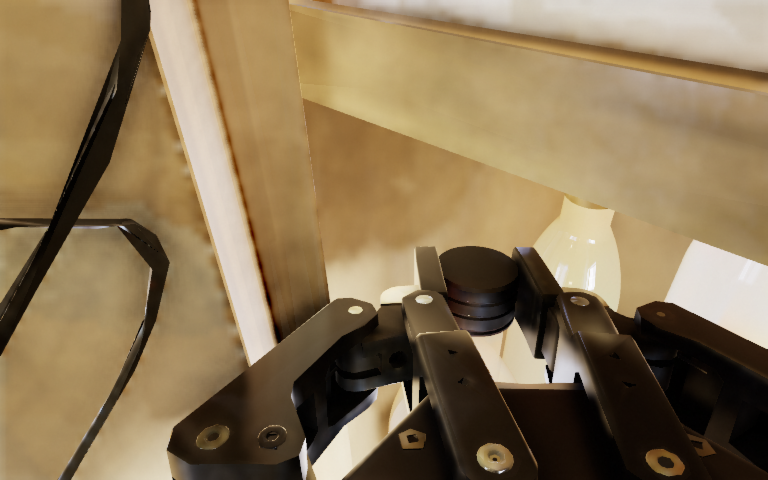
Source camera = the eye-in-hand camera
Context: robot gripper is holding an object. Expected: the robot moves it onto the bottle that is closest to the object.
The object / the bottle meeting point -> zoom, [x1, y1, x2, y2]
[360, 210, 560, 410]
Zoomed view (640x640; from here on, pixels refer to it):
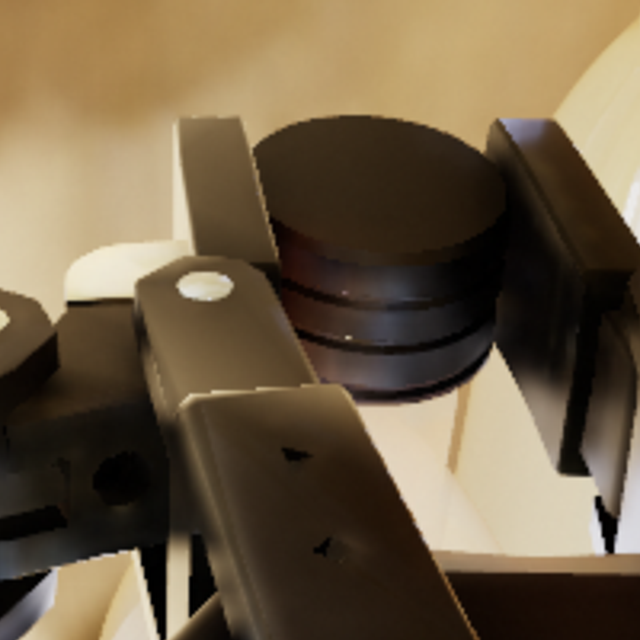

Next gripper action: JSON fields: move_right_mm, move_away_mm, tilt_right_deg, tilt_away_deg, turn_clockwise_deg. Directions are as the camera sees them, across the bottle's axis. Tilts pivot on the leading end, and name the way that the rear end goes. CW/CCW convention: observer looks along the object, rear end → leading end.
{"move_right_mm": 0.0, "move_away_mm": 5.0, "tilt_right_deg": 0, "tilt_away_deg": -8, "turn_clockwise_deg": 0}

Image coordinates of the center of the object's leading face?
(358, 320)

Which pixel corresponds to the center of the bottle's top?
(352, 380)

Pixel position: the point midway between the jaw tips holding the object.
(360, 200)

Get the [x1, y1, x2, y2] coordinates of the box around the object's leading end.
[226, 246, 494, 407]

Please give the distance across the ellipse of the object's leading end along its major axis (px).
269 px

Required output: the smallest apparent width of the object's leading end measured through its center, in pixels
158 px

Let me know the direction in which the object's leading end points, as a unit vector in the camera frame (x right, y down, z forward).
[0.00, 0.88, 0.48]

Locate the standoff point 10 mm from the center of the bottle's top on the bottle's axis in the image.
(358, 321)

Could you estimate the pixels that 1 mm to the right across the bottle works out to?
8.4

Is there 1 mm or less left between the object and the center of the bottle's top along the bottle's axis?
No

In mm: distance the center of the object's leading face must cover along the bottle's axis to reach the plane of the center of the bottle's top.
15.1 mm

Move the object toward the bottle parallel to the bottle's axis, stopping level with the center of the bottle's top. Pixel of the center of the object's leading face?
(348, 411)
